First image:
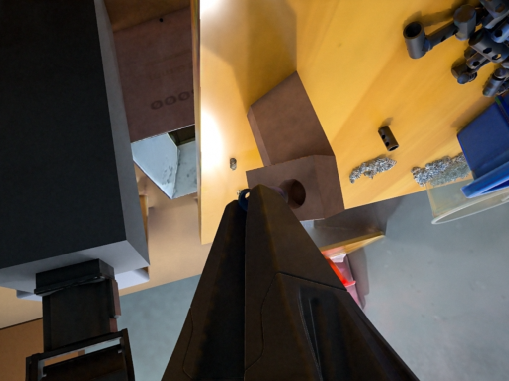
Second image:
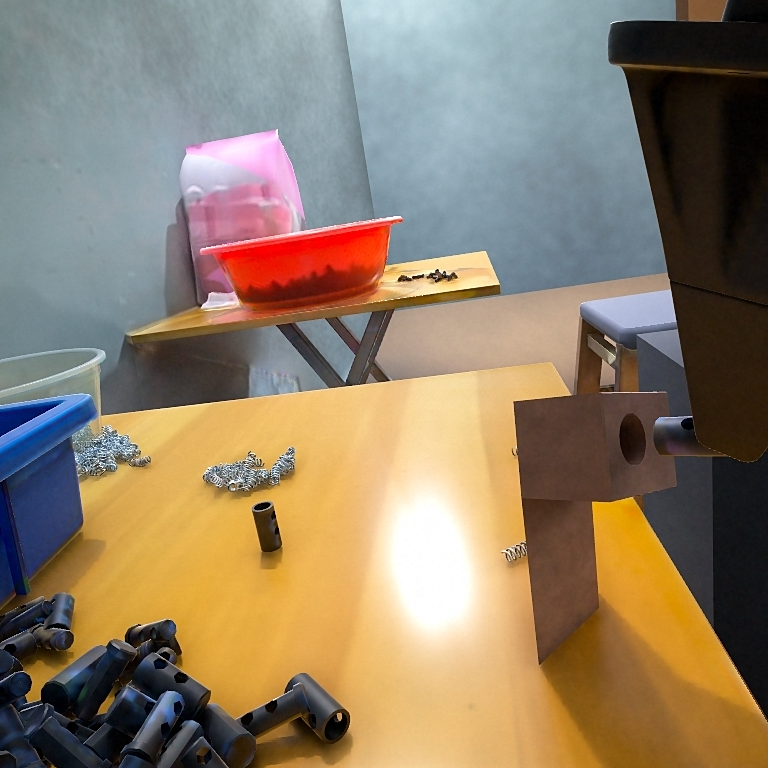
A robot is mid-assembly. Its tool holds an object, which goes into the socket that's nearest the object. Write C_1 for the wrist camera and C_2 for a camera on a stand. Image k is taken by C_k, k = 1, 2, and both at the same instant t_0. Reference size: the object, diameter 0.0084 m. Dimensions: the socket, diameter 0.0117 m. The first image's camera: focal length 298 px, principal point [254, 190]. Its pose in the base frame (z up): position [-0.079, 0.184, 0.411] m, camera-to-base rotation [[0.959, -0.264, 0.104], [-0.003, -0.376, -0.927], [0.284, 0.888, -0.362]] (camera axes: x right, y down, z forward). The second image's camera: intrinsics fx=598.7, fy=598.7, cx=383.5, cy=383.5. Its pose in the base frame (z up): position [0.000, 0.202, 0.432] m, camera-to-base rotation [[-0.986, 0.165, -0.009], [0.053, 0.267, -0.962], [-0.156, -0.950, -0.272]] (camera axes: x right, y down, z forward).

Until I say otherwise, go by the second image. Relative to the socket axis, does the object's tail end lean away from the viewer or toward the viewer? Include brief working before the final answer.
If it were straight, the object would be seen about 65° from end-on
It's seen about 69° from end-on
Its tail end leans 69 - 65 = 4° away from the viewer, so its leading end points toward the viewer
Answer: away
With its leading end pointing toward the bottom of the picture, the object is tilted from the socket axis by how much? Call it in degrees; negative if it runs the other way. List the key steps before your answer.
Leading end at [659, 436]
10 mm back along its center line: [708, 435]
If it were straight, that would be at [707, 434]
The difference has a component of 1.1 px toward the bottom of the picture
At about 4.82 px/mm, that's 1.1 / 4.82 = 0.2 mm
Its tail end leans asin(0.2 / 10) = 1° that way, so its leading end points toward the top of the picture
Answer: -1
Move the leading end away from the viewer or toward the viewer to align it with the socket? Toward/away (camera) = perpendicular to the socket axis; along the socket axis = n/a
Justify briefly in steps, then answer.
The second image: leading end at [659, 436], socket at [632, 439]
The first image: leading end at [279, 197], socket at [291, 194]
Let g be the gap along the axis, d the offset away from the second image's camera, and s the offset downward in the second image
s ≈ -0.4 mm
In the second image it looks 5.5 mm out along the axis: 0.89 g + 0.46 d = 5.5
In the first image it looks 4.5 mm out along the axis: 0.46 g + 0.88 d - 0.05 s = 4.5
Solving: g = 4.9 mm, d = 2.5 mm
Answer: toward
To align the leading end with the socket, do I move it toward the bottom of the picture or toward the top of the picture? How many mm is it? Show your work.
Leading end at [659, 436], socket at [632, 439]
Gap along the axis ≈ 4.9 mm
Pushed straight in, it lands at [638, 437]
Its miss has a component of 1.8 px toward the top of the picture
Scale that way ≈ 4.45 px/mm
Offset = 1.8 / 4.45 = 0.4 mm
Answer: down, 0.4 mm
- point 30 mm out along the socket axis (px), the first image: [244, 202]
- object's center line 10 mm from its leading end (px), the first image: [262, 199]
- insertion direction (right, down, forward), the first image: [0.56, -0.08, 0.82]
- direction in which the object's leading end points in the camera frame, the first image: [0.63, -0.06, 0.77]
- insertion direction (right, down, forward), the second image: [-0.64, 0.11, 0.76]
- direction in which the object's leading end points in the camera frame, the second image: [-0.70, 0.08, 0.71]
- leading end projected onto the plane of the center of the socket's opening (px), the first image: [285, 195]
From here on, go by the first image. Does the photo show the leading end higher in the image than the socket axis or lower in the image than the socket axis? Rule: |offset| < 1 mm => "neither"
neither
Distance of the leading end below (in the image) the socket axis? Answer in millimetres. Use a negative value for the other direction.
+0.3
